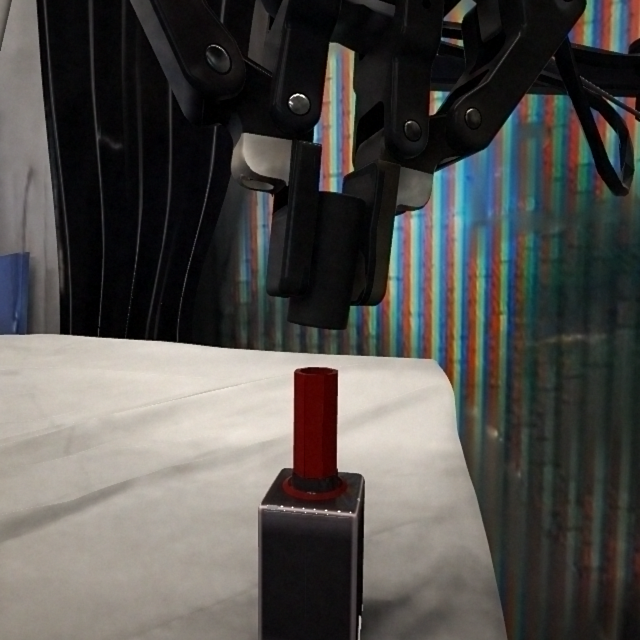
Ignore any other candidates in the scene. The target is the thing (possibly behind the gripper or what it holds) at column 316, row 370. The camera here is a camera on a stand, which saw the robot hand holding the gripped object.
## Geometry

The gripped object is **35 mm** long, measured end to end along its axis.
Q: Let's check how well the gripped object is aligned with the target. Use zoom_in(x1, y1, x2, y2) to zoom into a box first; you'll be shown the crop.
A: zoom_in(180, 160, 450, 430)
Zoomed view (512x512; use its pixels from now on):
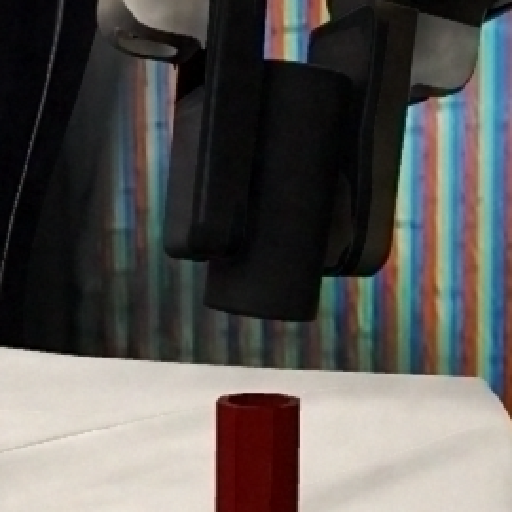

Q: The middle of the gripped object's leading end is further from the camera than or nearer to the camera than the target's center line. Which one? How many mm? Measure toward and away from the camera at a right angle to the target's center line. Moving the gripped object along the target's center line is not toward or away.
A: further, 0.4 mm

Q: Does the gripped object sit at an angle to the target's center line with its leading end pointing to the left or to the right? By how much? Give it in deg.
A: left, 9°

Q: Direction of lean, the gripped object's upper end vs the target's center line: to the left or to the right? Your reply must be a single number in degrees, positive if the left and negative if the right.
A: -9

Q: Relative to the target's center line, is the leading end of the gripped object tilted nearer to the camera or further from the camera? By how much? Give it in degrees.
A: 0°

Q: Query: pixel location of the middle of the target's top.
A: (258, 399)

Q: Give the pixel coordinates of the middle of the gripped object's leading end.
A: (258, 312)

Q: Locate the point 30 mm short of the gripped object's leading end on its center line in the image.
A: (289, 105)

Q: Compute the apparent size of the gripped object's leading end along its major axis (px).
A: 116 px

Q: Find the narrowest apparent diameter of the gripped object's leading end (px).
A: 11 px

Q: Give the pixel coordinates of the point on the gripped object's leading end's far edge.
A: (258, 307)

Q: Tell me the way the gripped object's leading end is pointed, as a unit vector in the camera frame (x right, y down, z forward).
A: [-0.15, 0.99, 0.09]

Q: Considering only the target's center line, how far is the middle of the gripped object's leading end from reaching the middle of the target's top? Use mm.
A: 12.7 mm

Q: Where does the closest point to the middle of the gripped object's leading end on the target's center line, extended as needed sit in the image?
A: (258, 312)

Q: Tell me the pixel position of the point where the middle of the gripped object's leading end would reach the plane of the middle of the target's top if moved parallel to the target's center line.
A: (259, 399)
